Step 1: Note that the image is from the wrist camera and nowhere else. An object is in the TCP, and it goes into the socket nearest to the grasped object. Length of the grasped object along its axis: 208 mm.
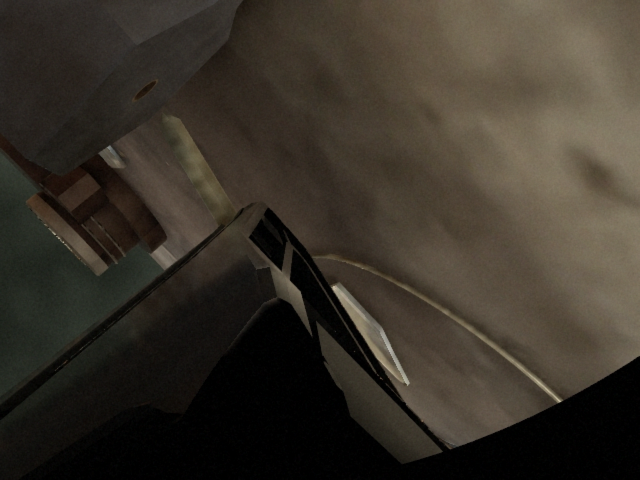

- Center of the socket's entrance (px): (145, 90)
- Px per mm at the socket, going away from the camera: 1.3
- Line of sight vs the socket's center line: 78.2°
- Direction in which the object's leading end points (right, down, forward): [-0.53, -0.84, 0.14]
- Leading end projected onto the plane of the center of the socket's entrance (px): (149, 97)
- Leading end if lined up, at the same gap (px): (158, 105)
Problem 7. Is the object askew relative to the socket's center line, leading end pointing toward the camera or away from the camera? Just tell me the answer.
Away
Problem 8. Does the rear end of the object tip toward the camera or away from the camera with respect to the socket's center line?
Toward
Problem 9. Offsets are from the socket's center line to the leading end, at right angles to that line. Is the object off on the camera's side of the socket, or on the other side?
the other side
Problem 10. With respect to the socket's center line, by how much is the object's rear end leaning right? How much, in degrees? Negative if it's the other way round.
-10.1
